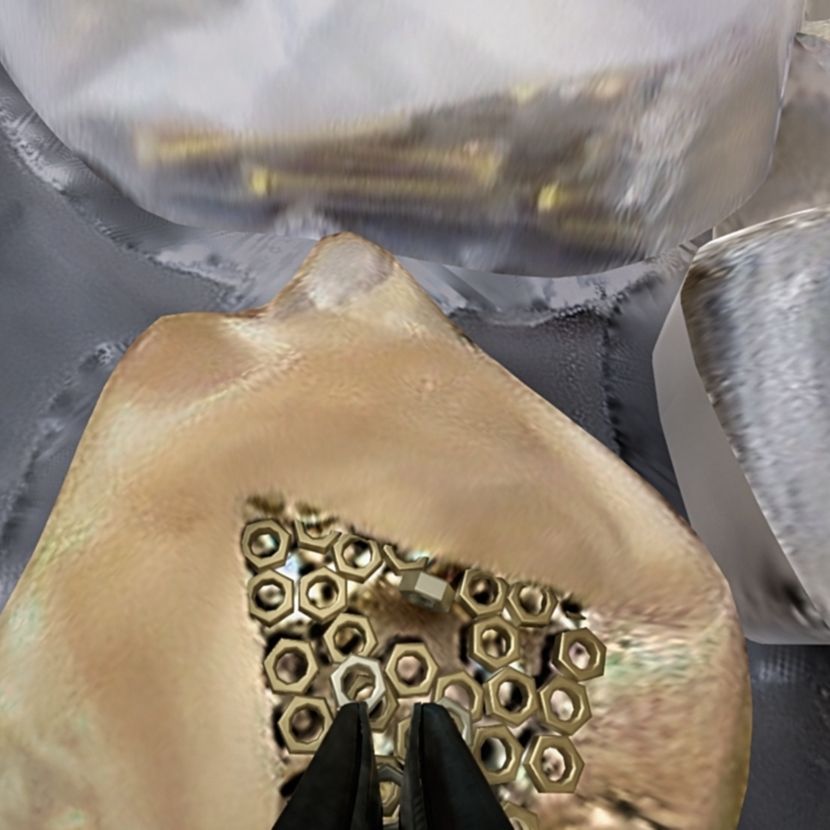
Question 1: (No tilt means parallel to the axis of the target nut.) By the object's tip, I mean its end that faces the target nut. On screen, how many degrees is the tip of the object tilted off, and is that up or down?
4°, up
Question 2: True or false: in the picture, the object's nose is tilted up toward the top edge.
True
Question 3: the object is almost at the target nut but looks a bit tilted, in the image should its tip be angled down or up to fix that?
its tip should be angled down.
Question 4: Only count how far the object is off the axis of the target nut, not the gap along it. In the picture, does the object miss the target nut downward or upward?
It misses downward in the picture.
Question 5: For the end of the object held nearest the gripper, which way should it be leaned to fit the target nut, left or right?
right
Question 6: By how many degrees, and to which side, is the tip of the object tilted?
8° to the right
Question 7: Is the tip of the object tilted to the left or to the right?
The tip is tilted to the right.
